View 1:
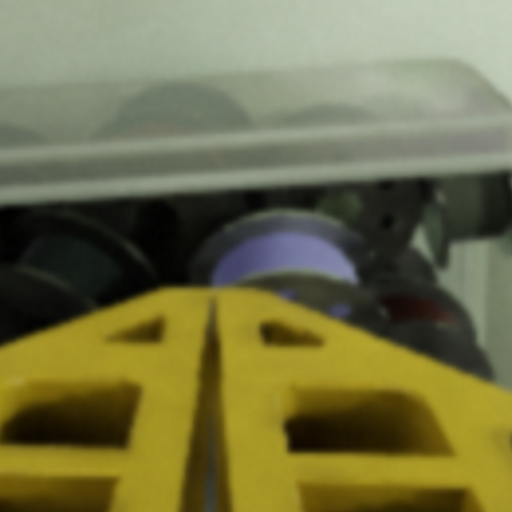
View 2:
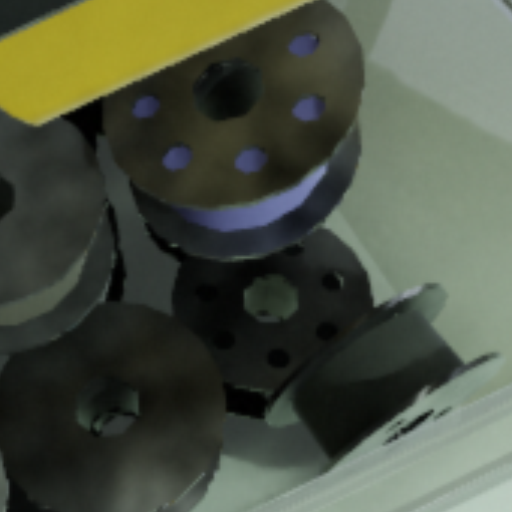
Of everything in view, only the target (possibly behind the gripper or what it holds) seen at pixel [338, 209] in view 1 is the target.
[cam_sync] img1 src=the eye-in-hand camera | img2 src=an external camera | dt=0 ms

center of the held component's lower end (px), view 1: [282, 280]
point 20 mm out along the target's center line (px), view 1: [363, 310]
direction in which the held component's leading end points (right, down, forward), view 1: [0.00, -0.53, 0.85]
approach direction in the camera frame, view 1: [0.01, -0.36, 0.93]
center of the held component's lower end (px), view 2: [240, 155]
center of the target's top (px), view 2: [271, 298]
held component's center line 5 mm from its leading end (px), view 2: [233, 120]
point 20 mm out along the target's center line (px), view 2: [296, 171]
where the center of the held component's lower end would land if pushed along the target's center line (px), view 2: [233, 242]
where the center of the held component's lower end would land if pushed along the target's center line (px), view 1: [274, 215]
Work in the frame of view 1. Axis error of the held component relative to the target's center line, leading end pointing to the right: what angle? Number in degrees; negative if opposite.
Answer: 2
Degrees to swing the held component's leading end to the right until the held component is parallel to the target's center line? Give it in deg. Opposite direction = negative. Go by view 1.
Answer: -2
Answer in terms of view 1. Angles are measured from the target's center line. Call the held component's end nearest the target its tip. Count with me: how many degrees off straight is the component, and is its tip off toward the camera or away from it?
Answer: 11 degrees, toward the camera.
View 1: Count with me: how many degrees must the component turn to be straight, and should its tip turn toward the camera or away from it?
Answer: 11 degrees, away from the camera.
